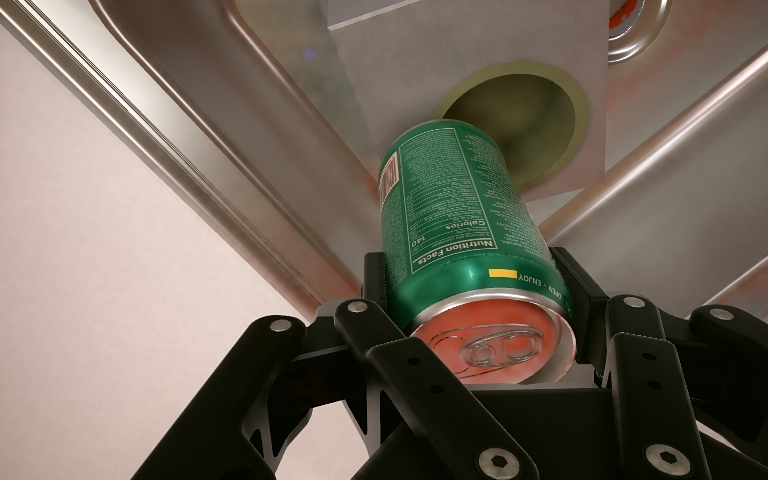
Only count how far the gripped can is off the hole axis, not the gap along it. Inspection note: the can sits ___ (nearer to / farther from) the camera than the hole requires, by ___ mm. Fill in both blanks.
Farther from, 2.1 mm
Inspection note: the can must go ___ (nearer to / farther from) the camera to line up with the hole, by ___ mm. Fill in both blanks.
Nearer to, 2.1 mm
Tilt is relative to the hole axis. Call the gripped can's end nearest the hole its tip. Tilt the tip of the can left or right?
Right
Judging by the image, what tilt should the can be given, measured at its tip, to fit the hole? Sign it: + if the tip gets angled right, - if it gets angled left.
2°
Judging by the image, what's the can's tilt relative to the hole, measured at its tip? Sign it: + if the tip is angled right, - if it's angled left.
-2°
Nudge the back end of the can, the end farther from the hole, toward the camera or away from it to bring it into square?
Away from it
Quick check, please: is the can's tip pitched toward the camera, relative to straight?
No
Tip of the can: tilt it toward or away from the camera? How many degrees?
Toward, 9°
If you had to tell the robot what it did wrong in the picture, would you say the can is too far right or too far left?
I'd say it's too far left.
